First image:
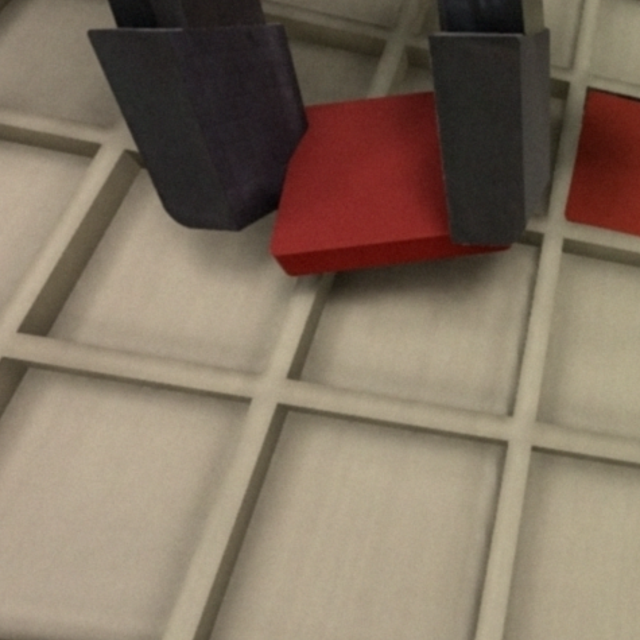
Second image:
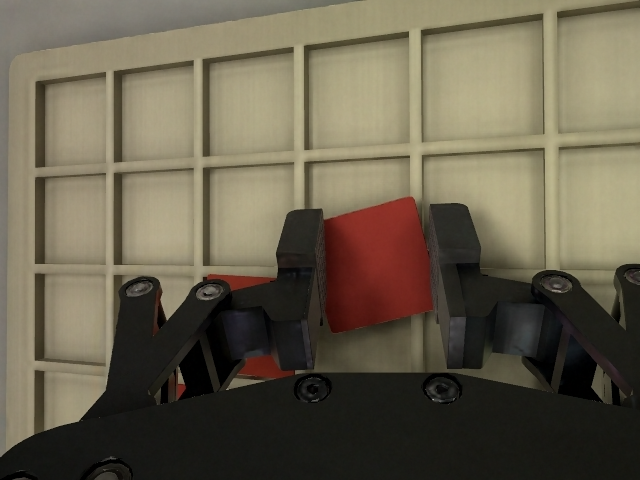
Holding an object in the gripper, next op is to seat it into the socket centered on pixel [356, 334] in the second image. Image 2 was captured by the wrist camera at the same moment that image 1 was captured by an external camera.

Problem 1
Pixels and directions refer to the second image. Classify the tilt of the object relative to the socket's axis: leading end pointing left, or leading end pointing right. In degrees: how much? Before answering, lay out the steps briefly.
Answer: Leading end at (371, 264)
10 mm back along its center line: (371, 272)
If it were straight, that would be at (361, 265)
The difference has a component of 9.8 px right
At about 4.64 px/mm, that's 9.8 / 4.64 = 2.1 mm
Its tail end leans asin(2.1 / 10) = 12° that way, so its leading end points left
So: left, 12°
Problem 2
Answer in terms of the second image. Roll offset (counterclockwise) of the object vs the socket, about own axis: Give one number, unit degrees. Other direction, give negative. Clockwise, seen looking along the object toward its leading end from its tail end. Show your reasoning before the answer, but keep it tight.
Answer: Across its leading end, its midline runs from (318, 278) to (427, 249)
Matched to the socket, that would run from (316, 265) to (428, 263)
So it's rolled about 14° counterclockwise
So: 14
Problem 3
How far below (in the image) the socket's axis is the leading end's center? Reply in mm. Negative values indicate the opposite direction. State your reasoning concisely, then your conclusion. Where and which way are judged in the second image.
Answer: Leading end at (371, 264), socket at (356, 334)
Gap along the axis ≈ 5.7 mm
Pushed straight in, it lands at (377, 263)
Its miss has a component of 71.3 px up in the image
Scale that way ≈ 4.15 px/mm
Offset = 71.3 / 4.15 = 17.2 mm
So: -17.2
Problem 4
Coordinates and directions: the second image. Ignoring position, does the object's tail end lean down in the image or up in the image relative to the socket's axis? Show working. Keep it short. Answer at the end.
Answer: Leading end at (371, 264)
10 mm back along its center line: (371, 272)
If it were straight, that would be at (361, 265)
The difference has a component of 6.2 px down in the image
At about 4.75 px/mm, that's 6.2 / 4.75 = 1.3 mm
Its tail end leans asin(1.3 / 10) = 7° that way, so its leading end points up in the image
So: down
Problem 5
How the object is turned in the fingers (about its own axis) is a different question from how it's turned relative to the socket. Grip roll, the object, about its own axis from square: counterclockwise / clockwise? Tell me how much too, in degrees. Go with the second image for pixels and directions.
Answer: counterclockwise, 13°
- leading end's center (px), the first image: (403, 184)
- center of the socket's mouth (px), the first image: (472, 126)
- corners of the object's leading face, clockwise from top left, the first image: (314, 131), (499, 109), (513, 249), (284, 277)
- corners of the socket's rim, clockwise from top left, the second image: (304, 278), (411, 279), (412, 394), (304, 385)
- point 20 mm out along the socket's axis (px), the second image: (331, 349)
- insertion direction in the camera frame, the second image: [0.32, 0.01, 0.95]
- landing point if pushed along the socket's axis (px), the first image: (409, 212)
